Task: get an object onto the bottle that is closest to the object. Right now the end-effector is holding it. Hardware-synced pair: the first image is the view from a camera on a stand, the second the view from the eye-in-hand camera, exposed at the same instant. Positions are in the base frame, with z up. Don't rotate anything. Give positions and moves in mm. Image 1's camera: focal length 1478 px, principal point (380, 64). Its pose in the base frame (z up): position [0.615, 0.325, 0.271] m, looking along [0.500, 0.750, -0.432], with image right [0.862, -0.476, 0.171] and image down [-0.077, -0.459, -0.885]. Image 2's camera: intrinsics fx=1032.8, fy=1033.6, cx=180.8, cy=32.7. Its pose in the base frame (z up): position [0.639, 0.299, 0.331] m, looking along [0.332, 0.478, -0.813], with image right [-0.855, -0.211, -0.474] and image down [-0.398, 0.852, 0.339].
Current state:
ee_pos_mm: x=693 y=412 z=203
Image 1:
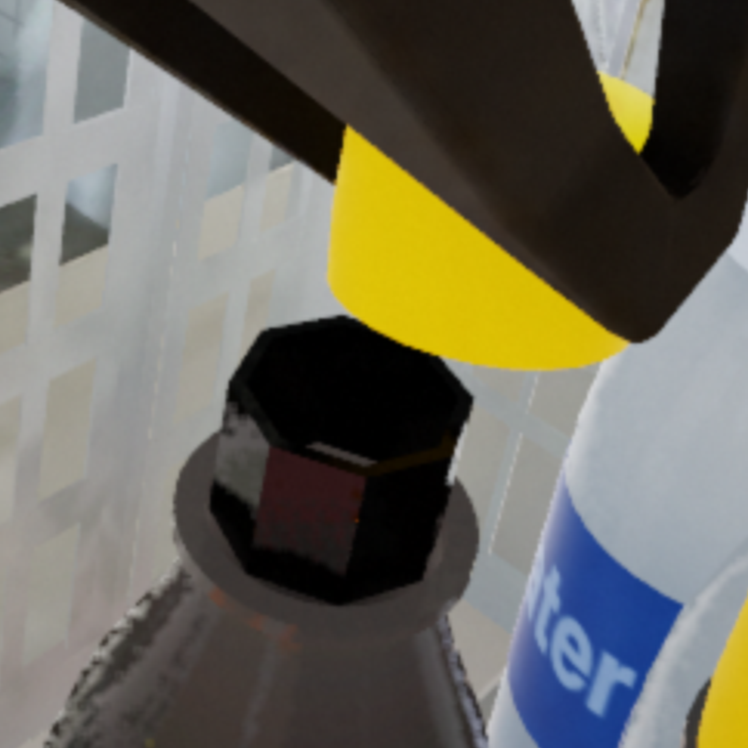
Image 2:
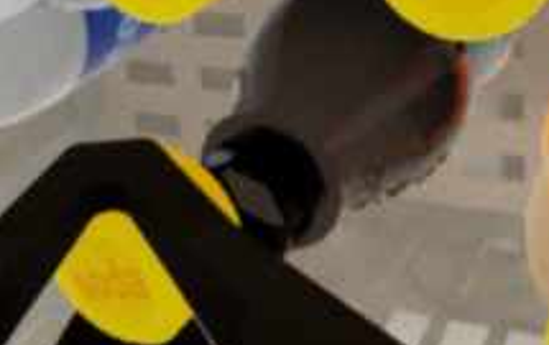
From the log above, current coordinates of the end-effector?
x=693 y=412 z=203
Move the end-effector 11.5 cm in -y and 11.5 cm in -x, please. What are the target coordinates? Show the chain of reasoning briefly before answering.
Now at x=693 y=412 z=203
Move by x=-115 y=-115 z=0
x: 693 - 115 = 578
y: 412 - 115 = 297
z: 203 + 0 = 203
So: x=578 y=297 z=203
